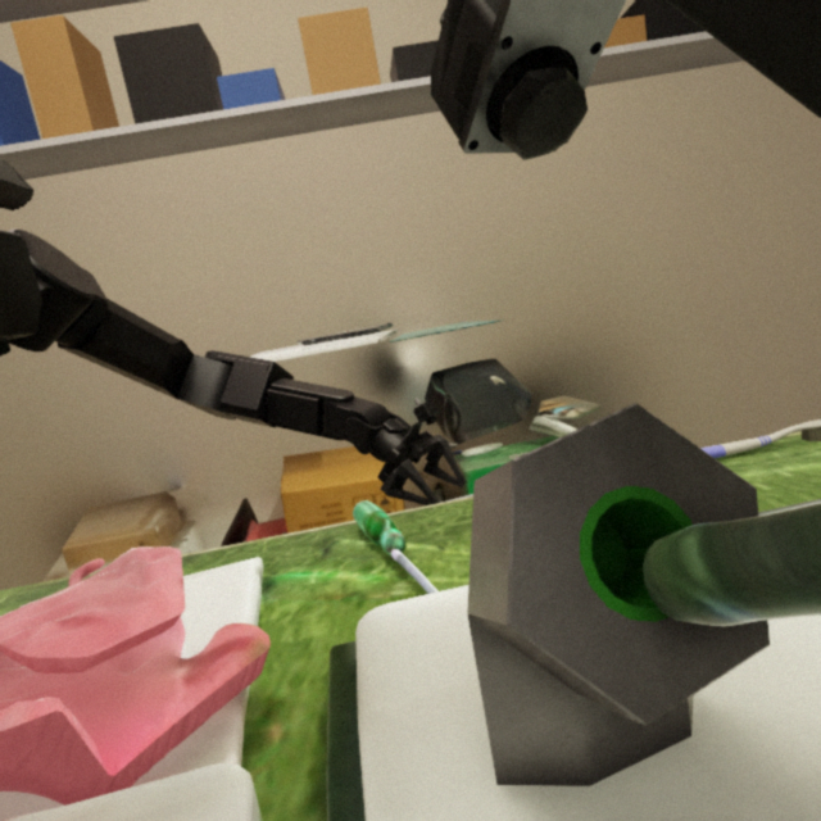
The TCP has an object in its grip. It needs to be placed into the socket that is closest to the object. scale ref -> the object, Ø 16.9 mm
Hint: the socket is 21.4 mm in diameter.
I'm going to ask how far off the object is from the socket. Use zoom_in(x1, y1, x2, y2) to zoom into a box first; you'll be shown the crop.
zoom_in(451, 380, 821, 750)
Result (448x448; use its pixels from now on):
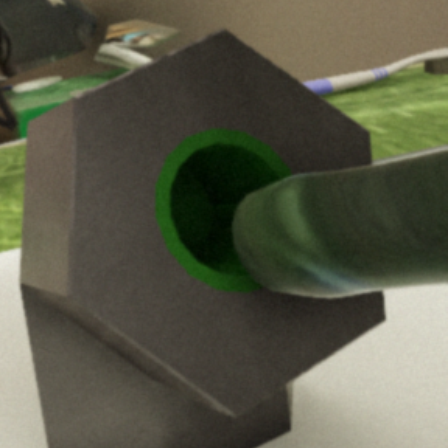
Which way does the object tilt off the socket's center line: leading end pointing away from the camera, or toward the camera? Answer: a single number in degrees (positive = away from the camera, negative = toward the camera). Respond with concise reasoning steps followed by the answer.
If it were straight, the object would be seen about 33° from end-on
It's seen about 41° from end-on
Its back end leans 41 - 33 = 8° away from the camera, so its leading end points toward the camera
Final answer: -8
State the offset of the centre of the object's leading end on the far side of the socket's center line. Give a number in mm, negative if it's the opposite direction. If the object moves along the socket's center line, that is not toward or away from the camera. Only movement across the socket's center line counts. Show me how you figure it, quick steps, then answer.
Leading end at (265, 241), socket at (230, 208)
Gap along the axis ≈ 6.7 mm
Pushed straight in, it lands at (241, 240)
Its miss has a component of 7.1 px away from the camera
Scale that way ≈ 5.57 px/mm
Offset = 7.1 / 5.57 = 1.3 mm
Final answer: 1.3
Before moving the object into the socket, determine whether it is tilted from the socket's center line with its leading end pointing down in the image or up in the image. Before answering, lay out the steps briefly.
Leading end at (265, 241)
20 mm back along its center line: (372, 226)
If it were straight, that would be at (358, 244)
The difference has a component of 17.5 px up in the image
At about 8.15 px/mm, that's 17.5 / 8.15 = 2.1 mm
Its back end leans asin(2.1 / 20) = 6° that way, so its leading end points down in the image
Final answer: Down
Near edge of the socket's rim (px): (169, 208)
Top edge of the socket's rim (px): (223, 142)
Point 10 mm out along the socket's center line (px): (266, 206)
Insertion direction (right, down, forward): [-0.16, 0.26, 0.95]
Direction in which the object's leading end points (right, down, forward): [-0.29, 0.36, 0.89]
